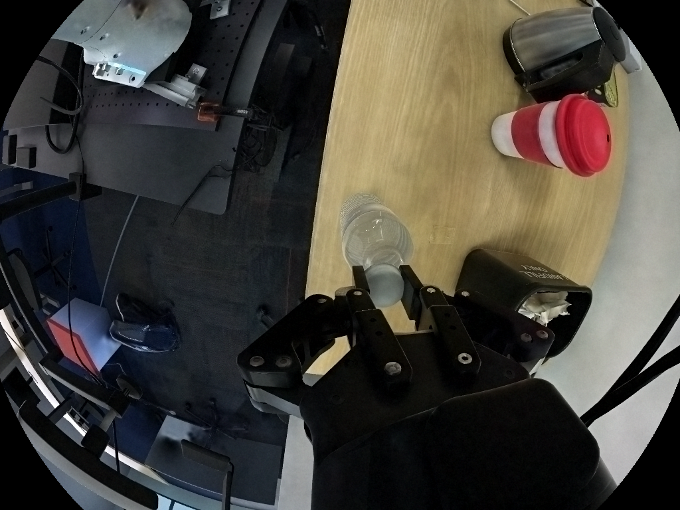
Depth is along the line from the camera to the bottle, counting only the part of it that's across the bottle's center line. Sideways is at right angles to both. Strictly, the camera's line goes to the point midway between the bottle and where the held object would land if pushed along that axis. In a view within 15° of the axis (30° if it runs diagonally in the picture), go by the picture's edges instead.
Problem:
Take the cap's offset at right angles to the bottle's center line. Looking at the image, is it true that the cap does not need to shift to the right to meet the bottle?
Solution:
No
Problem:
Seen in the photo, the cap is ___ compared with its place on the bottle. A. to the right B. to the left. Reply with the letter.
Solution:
B
